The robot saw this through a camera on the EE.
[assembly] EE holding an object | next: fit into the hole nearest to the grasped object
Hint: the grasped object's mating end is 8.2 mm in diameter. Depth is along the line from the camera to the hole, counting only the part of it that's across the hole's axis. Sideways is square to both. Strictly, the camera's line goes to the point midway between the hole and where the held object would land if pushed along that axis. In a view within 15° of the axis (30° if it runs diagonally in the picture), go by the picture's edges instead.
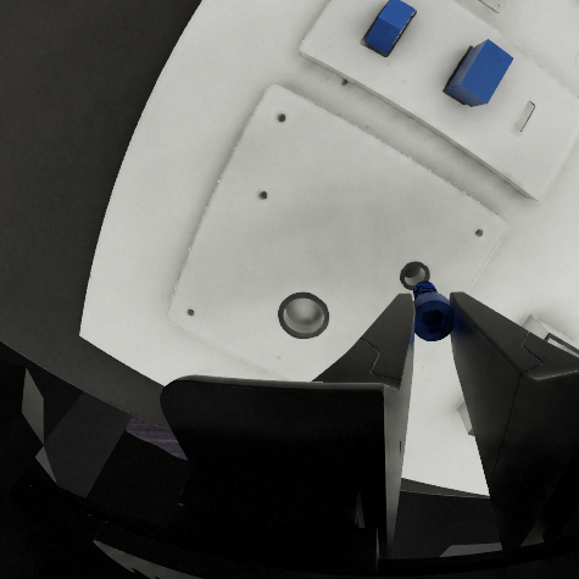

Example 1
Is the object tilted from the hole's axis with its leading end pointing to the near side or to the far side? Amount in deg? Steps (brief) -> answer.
Leading end at (424, 291)
20 mm back along its center line: (430, 310)
If it were straight, that would be at (438, 316)
The difference has a component of 8.6 px to the near side
At about 2.81 px/mm, that's 8.6 / 2.81 = 3.1 mm
Its tail end leans asin(3.1 / 20) = 9° that way, so its leading end points to the far side
So: Far side, 9 degrees
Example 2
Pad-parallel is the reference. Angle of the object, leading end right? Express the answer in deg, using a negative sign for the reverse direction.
0
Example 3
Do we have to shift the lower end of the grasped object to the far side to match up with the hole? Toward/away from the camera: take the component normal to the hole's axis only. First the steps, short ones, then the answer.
Leading end at (424, 291), hole at (415, 276)
Gap along the axis ≈ 21.1 mm
Pushed straight in, it lands at (412, 271)
Its miss has a component of 5.7 px to the near side
Scale that way ≈ 2.24 px/mm
Offset = 5.7 / 2.24 = 2.5 mm
So: Yes
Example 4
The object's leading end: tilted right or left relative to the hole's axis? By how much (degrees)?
Right, 4 degrees
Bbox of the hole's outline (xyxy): [404, 266, 425, 286]
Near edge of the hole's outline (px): (410, 267)
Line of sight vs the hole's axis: 24 degrees
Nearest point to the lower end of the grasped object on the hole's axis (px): (426, 297)
